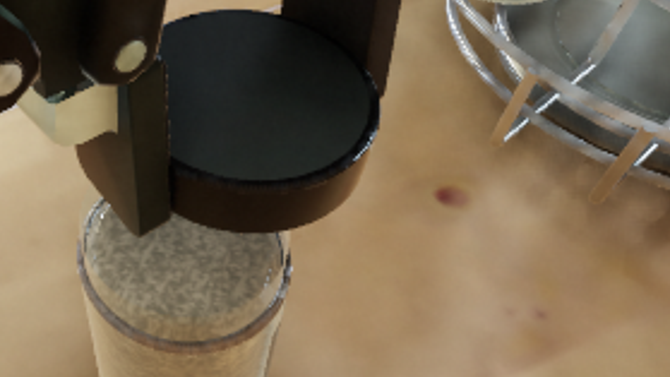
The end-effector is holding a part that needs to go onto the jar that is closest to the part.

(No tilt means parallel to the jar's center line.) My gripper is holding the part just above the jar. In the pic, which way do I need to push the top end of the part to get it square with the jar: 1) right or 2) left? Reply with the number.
2
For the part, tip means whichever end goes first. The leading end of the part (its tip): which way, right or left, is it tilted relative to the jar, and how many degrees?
Left, 2°
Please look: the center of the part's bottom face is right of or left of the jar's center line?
right
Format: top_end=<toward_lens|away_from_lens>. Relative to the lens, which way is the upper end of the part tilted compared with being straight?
top_end=away_from_lens
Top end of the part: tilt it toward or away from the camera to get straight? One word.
toward
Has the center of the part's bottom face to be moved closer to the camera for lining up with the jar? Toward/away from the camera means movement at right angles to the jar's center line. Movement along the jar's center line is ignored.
yes
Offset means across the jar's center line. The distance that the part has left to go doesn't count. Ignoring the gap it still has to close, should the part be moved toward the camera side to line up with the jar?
Yes
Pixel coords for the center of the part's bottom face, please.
(235, 133)
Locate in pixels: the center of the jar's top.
(180, 220)
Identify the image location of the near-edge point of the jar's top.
(172, 317)
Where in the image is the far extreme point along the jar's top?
(187, 140)
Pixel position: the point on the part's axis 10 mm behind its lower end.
(241, 96)
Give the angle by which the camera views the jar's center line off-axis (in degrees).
32°
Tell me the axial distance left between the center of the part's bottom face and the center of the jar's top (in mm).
14 mm
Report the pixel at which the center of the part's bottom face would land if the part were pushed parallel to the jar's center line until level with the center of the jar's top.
(231, 176)
